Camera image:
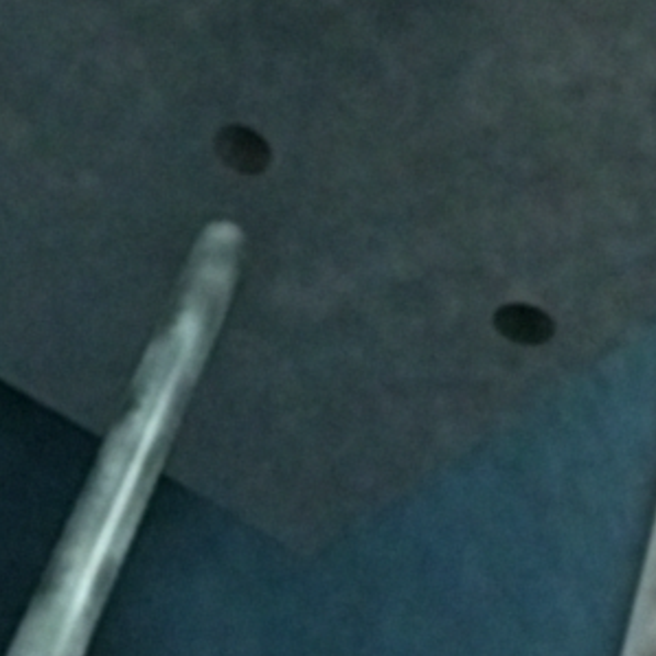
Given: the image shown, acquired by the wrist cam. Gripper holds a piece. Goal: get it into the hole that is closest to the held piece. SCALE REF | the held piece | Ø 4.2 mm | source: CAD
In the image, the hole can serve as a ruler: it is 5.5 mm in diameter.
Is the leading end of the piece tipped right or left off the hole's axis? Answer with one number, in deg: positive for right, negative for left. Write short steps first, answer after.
Leading end at (229, 234)
30 mm back along its center line: (89, 552)
If it were straight, that would be at (63, 537)
The difference has a component of 30.3 px right
At about 14.8 px/mm, that's 30.3 / 14.8 = 2.0 mm
Its tail end leans asin(2.0 / 30) = 4° that way, so its leading end points left
Final answer: -4

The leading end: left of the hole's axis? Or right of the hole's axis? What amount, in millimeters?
2.4 mm right

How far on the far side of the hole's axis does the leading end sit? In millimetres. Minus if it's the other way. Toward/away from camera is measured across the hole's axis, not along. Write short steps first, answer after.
Leading end at (229, 234), hole at (242, 150)
Gap along the axis ≈ 7.5 mm
Pushed straight in, it lands at (262, 174)
Its miss has a component of 11.4 px away from the camera
Scale that way ≈ 8.22 px/mm
Offset = 11.4 / 8.22 = 1.4 mm
Final answer: +1.4

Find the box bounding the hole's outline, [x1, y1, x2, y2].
[212, 123, 273, 175]

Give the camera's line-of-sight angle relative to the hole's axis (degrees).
46

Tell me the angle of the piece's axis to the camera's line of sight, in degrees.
51
